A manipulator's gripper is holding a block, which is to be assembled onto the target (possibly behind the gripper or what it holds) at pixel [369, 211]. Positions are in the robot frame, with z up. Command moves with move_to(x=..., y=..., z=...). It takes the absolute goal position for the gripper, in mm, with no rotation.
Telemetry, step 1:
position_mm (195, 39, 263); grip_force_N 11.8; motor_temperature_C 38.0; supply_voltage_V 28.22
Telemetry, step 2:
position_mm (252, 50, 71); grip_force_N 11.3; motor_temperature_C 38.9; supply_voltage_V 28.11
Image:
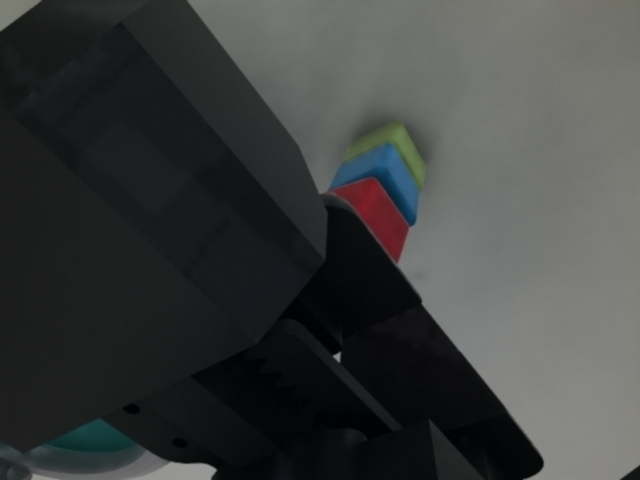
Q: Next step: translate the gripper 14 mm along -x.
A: move_to(x=238, y=50, z=71)
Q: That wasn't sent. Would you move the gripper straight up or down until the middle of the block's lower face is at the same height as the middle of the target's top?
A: move_to(x=252, y=50, z=62)
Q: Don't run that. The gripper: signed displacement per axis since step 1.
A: (57, 11, -192)
